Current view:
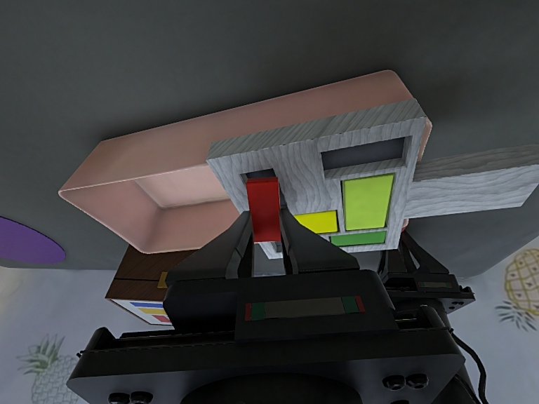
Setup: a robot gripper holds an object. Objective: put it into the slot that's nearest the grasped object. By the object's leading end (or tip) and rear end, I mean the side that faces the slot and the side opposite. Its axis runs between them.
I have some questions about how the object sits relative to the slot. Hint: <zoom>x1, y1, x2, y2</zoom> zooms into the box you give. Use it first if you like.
<zoom>190, 140, 320, 270</zoom>
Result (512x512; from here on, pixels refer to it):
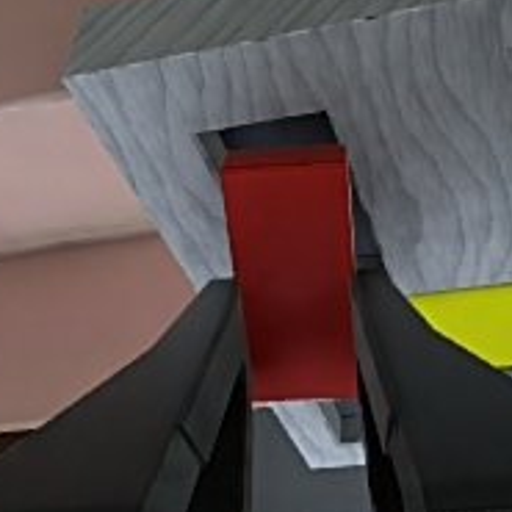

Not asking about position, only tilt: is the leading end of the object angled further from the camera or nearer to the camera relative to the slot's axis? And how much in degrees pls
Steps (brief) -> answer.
If it were straight, the object would be seen about 53° from end-on
It's seen about 29° from end-on
Its rear end leans 53 - 29 = 24° nearer to the camera, so its leading end points further from the camera
Answer: 24 deg further

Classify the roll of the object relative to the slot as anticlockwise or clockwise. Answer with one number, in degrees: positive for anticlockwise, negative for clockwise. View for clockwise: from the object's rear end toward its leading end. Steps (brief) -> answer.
Across its leading end, its midline runs from (239, 270) to (355, 265)
Matched to the slot, that would run from (242, 280) to (353, 255)
So it's rolled about 11° clockwise
Answer: -11
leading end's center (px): (297, 268)
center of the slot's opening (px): (302, 218)
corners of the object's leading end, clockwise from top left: (223, 149), (347, 142), (362, 373), (254, 378)
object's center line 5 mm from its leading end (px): (295, 283)
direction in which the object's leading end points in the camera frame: [0.04, -0.47, 0.88]
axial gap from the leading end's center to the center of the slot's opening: 10.9 mm
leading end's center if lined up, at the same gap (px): (298, 268)
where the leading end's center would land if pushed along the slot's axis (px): (301, 217)
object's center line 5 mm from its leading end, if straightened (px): (295, 292)
